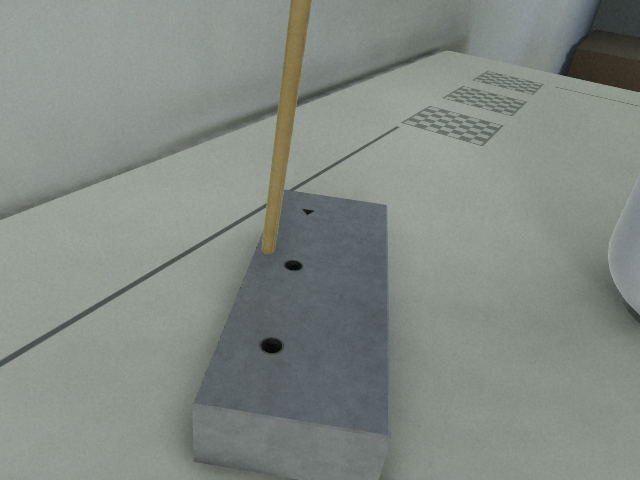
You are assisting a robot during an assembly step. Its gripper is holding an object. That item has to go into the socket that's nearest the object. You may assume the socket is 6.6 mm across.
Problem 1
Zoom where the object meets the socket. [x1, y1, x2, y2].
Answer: [190, 180, 330, 320]
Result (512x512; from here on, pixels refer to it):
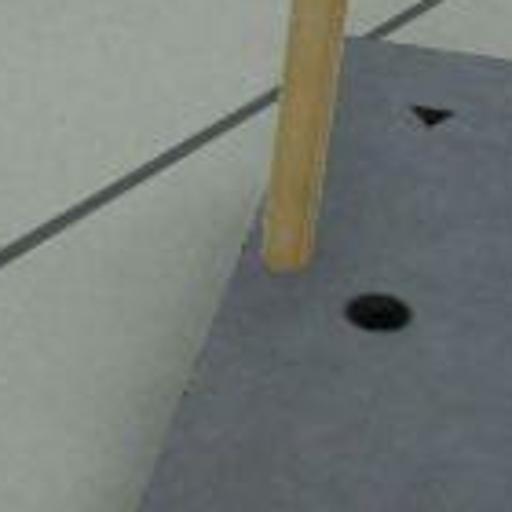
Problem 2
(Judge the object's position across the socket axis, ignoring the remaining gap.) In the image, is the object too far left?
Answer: Yes
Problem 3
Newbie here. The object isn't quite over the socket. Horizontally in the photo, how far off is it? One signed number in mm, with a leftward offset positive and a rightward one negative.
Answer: +10 mm
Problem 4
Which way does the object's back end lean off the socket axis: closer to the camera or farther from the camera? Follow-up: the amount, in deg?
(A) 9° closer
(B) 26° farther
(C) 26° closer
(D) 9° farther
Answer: A
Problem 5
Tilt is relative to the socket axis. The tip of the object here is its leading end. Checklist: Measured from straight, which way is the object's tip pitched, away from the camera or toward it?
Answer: The tip is pitched 9° away from the camera.
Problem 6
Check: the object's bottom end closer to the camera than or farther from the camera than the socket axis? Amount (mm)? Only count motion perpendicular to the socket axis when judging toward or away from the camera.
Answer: closer, 7 mm
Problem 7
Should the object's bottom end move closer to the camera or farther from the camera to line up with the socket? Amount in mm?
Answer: farther, 7 mm
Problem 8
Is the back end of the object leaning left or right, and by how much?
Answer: Right, 3°
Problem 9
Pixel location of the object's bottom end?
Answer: (285, 258)
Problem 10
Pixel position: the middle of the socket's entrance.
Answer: (378, 312)
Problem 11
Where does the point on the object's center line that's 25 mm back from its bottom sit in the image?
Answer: (312, 59)
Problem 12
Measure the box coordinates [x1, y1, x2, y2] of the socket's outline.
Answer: [347, 295, 408, 330]
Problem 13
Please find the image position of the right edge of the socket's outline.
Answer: (408, 315)
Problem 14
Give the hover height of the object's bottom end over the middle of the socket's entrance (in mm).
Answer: 10 mm
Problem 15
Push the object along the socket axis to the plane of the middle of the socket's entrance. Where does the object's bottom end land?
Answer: (279, 341)
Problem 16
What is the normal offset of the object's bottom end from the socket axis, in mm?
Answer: 12 mm
